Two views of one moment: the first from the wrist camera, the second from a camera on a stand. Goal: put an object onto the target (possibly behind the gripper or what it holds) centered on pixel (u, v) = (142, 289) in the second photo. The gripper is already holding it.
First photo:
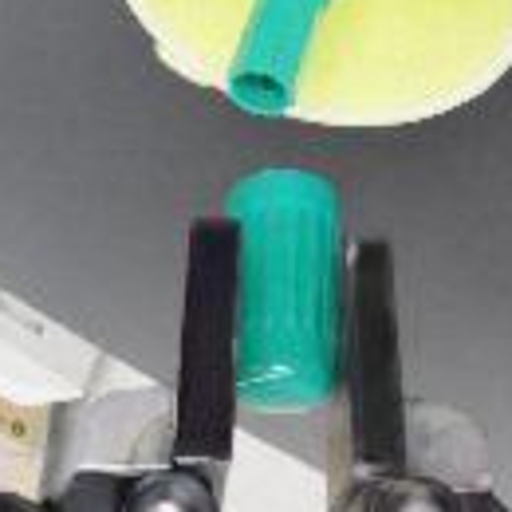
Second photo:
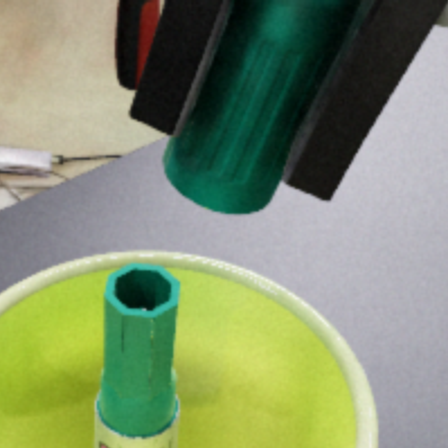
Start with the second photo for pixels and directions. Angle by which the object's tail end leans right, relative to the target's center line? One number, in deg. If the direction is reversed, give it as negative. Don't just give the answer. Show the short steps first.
Leading end at (217, 174)
20 mm back along its center line: (269, 53)
If it were straight, that would be at (233, 45)
The difference has a component of 37.0 px right
At about 7.89 px/mm, that's 37.0 / 7.89 = 4.7 mm
Its tail end leans asin(4.7 / 20) = 14° that way, so its leading end points left
So: 14
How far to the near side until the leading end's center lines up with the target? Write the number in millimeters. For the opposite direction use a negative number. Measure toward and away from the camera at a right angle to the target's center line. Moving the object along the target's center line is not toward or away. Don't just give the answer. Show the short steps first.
The second photo: leading end at (217, 174), target at (142, 289)
The first photo: leading end at (282, 202), target at (259, 91)
Let g be the gap along the axis, d the offset away from the second photo's camera, and s the offset to the right in the second photo
s ≈ 10.2 mm
In the second photo it looks 17.0 mm out along the axis: 0.71 g + 0.7 d - 0.03 s = 17.0
In the first photo it looks 15.0 mm out along the axis: 0.78 g - 0.59 d - 0.22 s = 15.0
Solving: g = 23.1 mm, d = 1.3 mm
So: 1.3
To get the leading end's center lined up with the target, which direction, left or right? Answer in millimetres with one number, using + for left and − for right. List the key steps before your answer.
Leading end at (217, 174), target at (142, 289)
Gap along the axis ≈ 23.1 mm
Pushed straight on, it lands at (204, 288)
Its miss has a component of 61.4 px right
Scale that way ≈ 6.05 px/mm
Offset = 61.4 / 6.05 = 10.1 mm
So: 10.1
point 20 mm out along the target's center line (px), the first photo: (227, 182)
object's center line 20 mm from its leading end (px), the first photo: (280, 317)
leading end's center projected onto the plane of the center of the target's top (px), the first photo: (316, 92)
